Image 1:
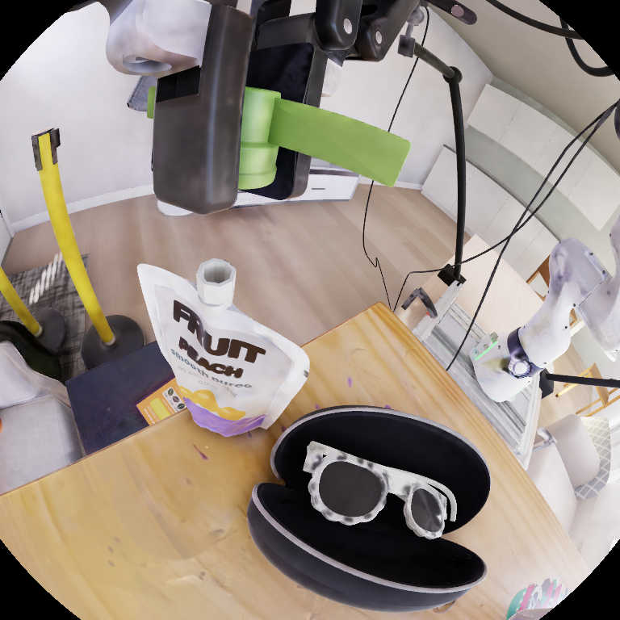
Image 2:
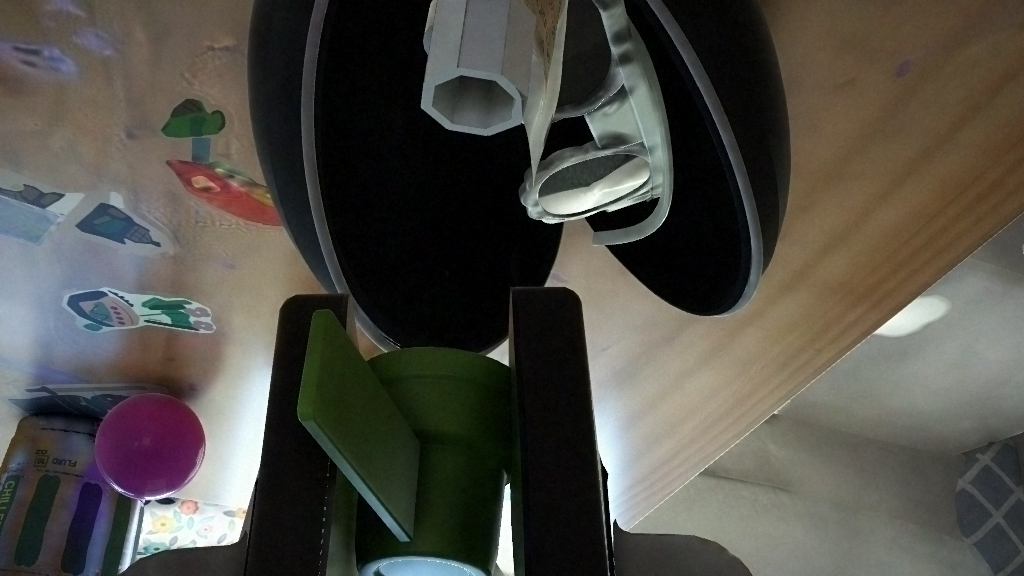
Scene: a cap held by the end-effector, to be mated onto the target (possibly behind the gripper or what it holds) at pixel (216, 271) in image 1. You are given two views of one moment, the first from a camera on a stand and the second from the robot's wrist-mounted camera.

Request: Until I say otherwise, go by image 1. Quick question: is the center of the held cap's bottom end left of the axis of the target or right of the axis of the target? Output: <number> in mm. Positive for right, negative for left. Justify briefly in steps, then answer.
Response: Leading end at (234, 174), target at (216, 271)
Gap along the axis ≈ 33.4 mm
Pushed straight on, it lands at (223, 278)
Its miss has a component of 7.4 px right
Scale that way ≈ 3.23 px/mm
Offset = 7.4 / 3.23 = 2.3 mm
Answer: +2.3
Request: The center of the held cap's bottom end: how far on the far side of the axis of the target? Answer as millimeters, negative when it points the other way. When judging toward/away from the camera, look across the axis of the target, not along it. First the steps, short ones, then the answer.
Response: Image 1: leading end at (234, 174), target at (216, 271)
Image 2: leading end at (440, 386), target at (473, 103)
Let g be the gap along the axis, d the offset away from image 1's camera, and s the offset to the right in image 1
s ≈ 2.3 mm
In image 1 it looks 21.9 mm out along the axis: 0.71 g + 0.7 d - 0.01 s = 21.9
In image 2 it looks 28.8 mm out along the axis: 0.8 g - 0.49 d + 0.35 s = 28.8
Solving: g = 33.4 mm, d = -2.6 mm
Answer: -2.6
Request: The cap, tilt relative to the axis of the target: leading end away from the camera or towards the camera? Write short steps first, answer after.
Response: If it were straight, the cap would be seen about 66° from end-on
It's seen about 70° from end-on
Its rear end leans 70 - 66 = 4° away from the camera, so its leading end points towards the camera
Answer: Towards
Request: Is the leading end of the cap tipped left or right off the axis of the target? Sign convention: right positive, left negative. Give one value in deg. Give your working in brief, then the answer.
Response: Leading end at (234, 174)
20 mm back along its center line: (248, 87)
If it were straight, that would be at (250, 87)
The difference has a component of 2.0 px left
At about 5.12 px/mm, that's 2.0 / 5.12 = 0.4 mm
Its rear end leans asin(0.4 / 20) = 1° that way, so its leading end points right
Answer: +1
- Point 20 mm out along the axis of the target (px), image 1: (219, 216)
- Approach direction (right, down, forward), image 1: [-0.28, 0.61, 0.75]
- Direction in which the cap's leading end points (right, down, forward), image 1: [-0.25, 0.66, 0.71]
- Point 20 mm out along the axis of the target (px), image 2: (454, 256)
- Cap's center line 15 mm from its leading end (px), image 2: (426, 526)
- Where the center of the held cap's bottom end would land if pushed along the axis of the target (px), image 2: (474, 121)
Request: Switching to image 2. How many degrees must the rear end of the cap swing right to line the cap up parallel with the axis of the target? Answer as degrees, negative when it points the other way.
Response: -2
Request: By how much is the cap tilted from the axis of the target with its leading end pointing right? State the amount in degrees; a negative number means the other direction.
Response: -2
